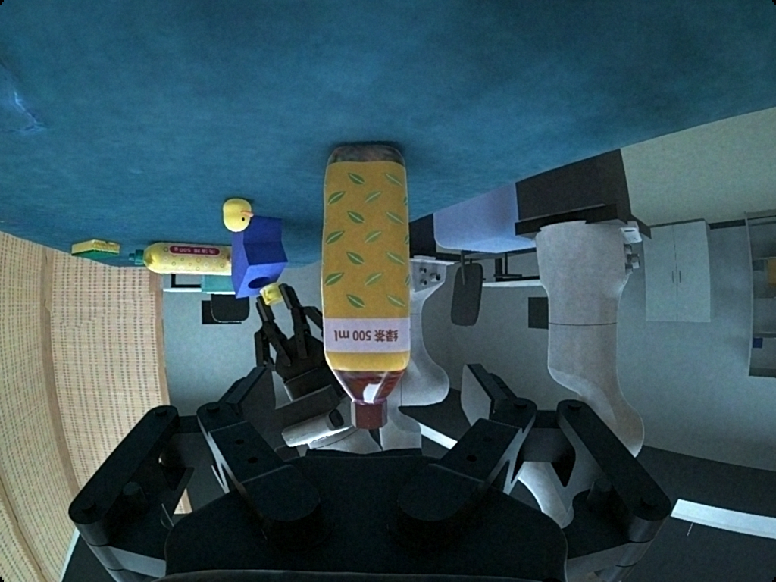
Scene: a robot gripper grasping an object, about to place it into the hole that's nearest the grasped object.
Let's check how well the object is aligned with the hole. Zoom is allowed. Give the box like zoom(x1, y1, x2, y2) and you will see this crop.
zoom(220, 240, 320, 340)
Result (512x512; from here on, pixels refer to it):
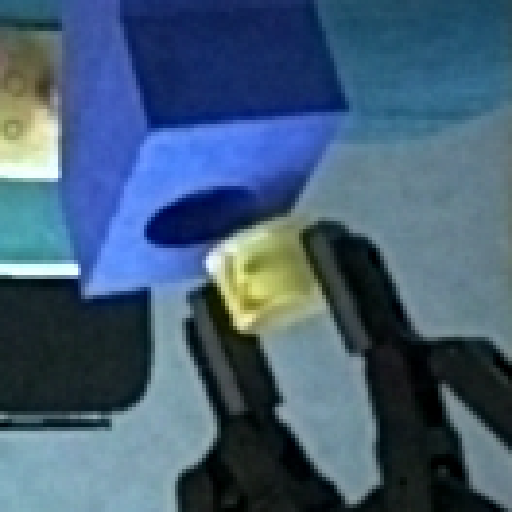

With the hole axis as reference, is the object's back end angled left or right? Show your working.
Leading end at (260, 239)
20 mm back along its center line: (286, 304)
If it were straight, that would be at (280, 303)
The difference has a component of 5.6 px right
At about 3.58 px/mm, that's 5.6 / 3.58 = 1.6 mm
Its back end leans asin(1.6 / 20) = 5° that way, so its leading end points left
=> Right

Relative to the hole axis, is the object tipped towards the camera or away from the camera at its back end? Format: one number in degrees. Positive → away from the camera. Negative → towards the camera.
8

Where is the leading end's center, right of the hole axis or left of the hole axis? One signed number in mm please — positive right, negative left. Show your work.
Leading end at (260, 239), hole at (202, 218)
Gap along the axis ≈ 9.1 mm
Pushed straight in, it lands at (251, 211)
Its miss has a component of 49.3 px right
Scale that way ≈ 3.53 px/mm
Offset = 49.3 / 3.53 = 14.0 mm
=> 14.0

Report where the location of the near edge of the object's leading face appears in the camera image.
(257, 223)

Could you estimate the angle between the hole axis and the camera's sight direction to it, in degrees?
65 degrees
